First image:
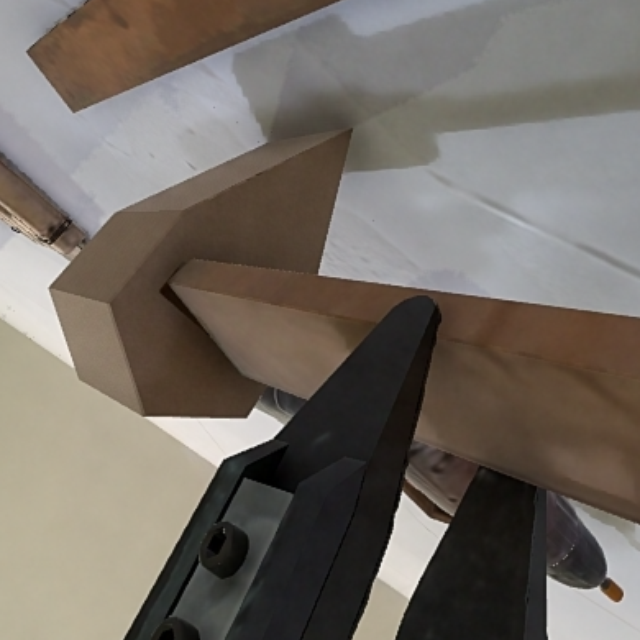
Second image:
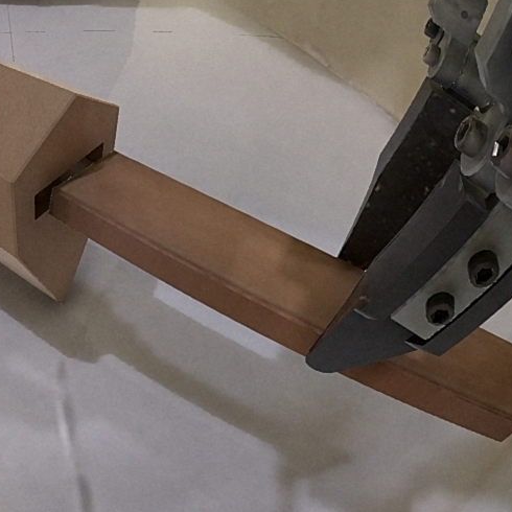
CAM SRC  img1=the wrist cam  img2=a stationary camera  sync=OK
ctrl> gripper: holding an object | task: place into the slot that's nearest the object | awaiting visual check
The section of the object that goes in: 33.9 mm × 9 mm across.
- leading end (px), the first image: [216, 317]
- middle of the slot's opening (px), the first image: [216, 316]
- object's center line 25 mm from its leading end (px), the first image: [269, 331]
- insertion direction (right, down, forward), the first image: [-0.61, 0.06, 0.79]
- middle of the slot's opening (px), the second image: [71, 178]
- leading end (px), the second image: [81, 178]
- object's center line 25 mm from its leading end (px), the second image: [151, 215]
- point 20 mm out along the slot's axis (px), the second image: [126, 207]
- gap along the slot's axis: 3 mm
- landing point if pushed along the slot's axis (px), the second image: [74, 174]
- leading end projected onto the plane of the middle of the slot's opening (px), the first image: [211, 316]

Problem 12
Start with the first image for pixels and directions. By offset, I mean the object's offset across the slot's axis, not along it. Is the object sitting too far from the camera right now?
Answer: No

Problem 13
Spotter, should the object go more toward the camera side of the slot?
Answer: No

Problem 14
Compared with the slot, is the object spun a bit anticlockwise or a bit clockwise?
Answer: clockwise

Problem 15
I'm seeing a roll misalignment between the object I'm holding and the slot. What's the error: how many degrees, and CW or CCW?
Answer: 9° CW

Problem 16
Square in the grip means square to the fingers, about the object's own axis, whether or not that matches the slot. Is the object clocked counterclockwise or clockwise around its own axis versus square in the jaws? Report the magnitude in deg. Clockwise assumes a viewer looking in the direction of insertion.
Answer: 9 degrees clockwise

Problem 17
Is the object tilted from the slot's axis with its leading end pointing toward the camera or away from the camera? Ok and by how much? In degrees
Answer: 1 degree toward

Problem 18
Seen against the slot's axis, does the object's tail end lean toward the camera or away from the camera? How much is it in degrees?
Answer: 1 degree away

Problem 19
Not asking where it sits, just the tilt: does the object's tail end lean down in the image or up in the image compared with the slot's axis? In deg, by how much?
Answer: 1 degree down
